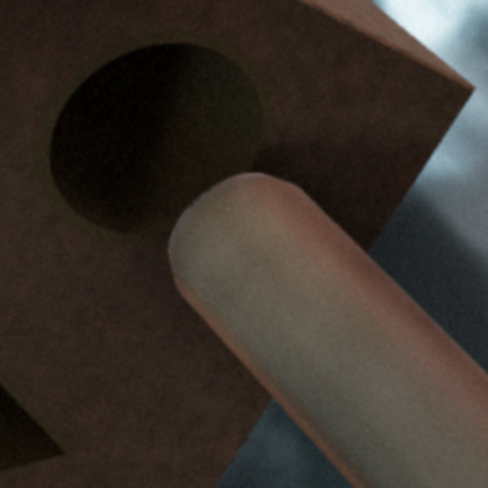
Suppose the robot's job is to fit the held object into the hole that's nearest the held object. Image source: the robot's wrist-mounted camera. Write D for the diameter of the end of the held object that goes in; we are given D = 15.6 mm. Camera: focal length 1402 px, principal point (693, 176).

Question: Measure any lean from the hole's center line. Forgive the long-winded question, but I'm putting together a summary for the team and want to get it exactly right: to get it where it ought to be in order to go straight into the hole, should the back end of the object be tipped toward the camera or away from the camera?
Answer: Toward
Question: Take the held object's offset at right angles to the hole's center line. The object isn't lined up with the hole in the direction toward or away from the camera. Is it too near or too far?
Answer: Too far
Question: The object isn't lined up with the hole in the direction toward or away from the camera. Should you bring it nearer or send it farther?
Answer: Nearer
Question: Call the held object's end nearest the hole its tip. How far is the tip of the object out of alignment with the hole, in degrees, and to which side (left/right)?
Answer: 3 degrees, left
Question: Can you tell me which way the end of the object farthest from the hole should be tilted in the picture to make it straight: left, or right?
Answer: Left
